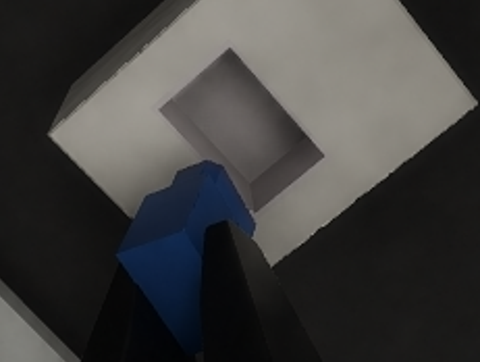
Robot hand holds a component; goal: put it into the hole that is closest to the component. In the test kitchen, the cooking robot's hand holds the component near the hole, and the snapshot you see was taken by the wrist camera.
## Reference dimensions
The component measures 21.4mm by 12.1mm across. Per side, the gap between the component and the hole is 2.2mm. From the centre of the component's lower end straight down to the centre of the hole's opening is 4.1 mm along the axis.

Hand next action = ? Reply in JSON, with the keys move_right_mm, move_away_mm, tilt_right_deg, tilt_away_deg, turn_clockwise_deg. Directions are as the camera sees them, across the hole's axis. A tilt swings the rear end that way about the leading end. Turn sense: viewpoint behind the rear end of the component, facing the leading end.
{"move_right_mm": 5.2, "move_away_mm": -10.7, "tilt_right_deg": 14, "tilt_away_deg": -10, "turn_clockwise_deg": -14}
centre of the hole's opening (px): (242, 133)
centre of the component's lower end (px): (220, 202)
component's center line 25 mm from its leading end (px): (187, 290)
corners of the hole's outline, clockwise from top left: (157, 109), (230, 46), (325, 156), (254, 213)
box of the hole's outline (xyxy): [157, 46, 325, 213]
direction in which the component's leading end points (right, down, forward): [0.18, -0.56, 0.81]
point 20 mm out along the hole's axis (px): (249, 171)
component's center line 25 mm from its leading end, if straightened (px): (224, 263)
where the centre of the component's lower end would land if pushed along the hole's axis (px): (219, 193)
